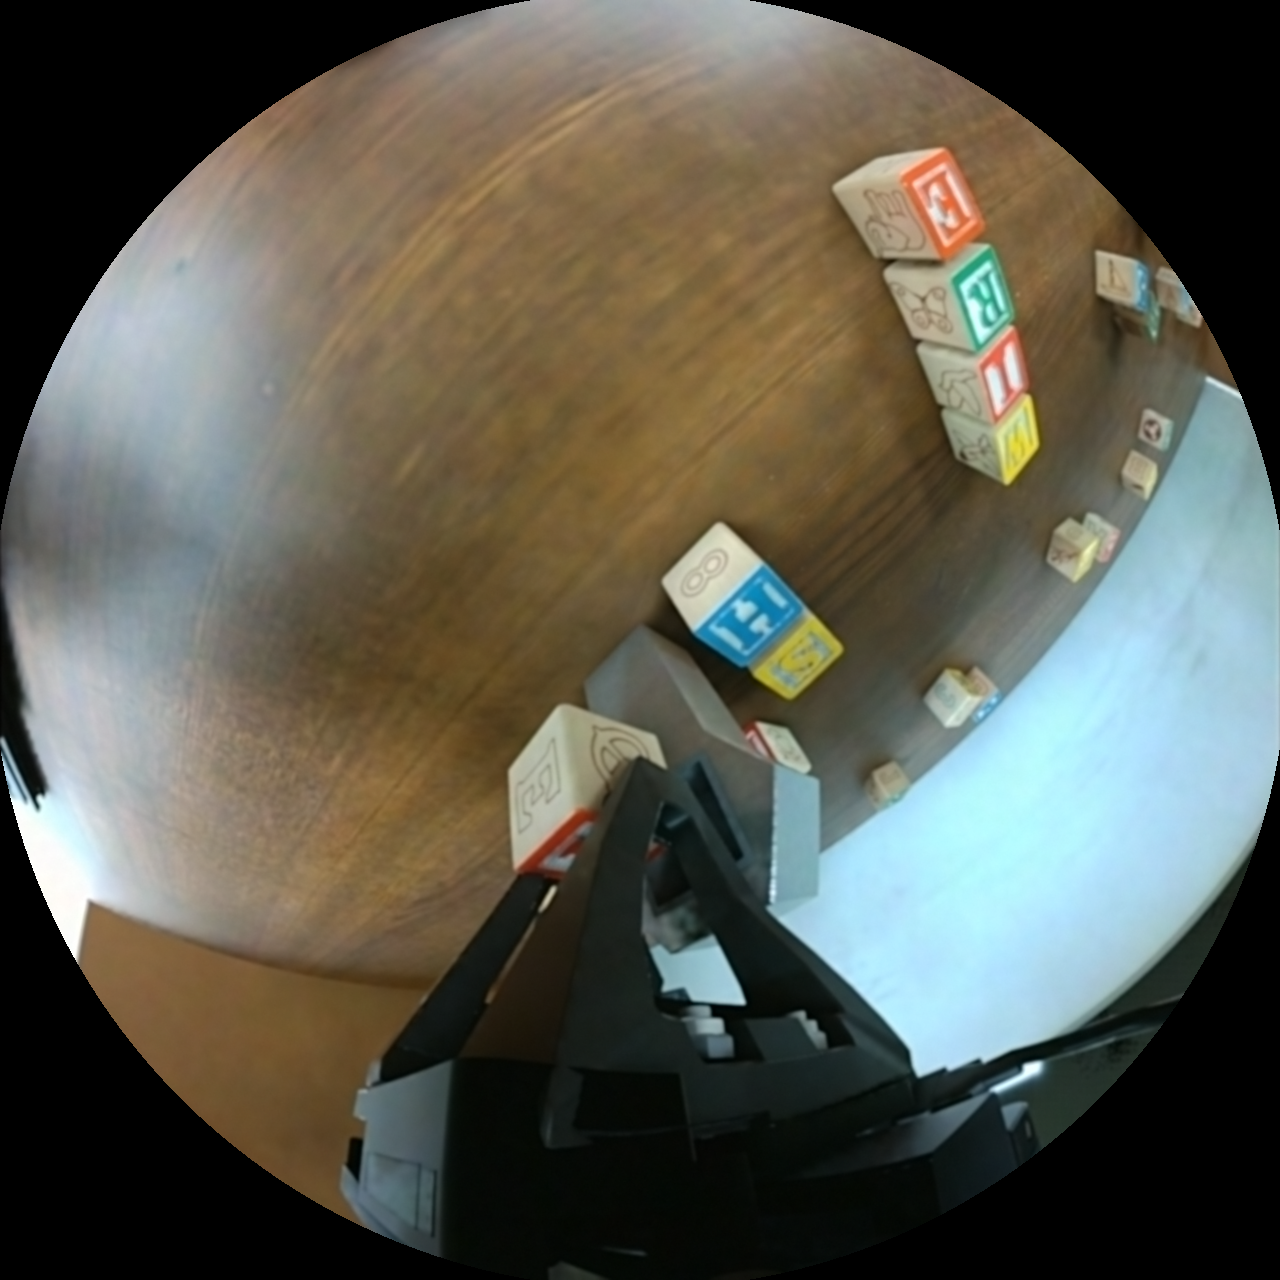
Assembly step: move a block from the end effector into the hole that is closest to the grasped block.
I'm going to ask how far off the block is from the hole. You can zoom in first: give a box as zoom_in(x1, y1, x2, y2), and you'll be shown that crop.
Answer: zoom_in(430, 600, 820, 990)
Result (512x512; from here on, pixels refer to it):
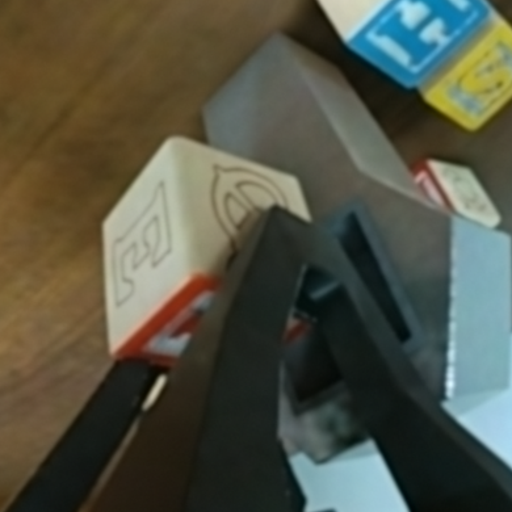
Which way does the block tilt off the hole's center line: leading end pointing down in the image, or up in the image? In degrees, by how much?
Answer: down, 1°
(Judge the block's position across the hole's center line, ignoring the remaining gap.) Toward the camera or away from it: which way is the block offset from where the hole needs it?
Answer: Away
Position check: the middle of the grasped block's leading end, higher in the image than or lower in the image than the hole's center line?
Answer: higher
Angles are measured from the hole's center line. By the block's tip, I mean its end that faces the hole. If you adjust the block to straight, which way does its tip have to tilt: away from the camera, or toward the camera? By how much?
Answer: Away from the camera, 8 degrees
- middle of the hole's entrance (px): [327, 308]
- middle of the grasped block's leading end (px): [273, 278]
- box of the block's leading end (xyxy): [220, 178, 342, 375]
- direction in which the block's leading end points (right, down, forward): [0.78, 0.38, 0.50]
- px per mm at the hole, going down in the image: 4.7
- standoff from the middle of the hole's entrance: 12 mm
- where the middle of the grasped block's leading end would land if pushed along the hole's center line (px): [313, 285]
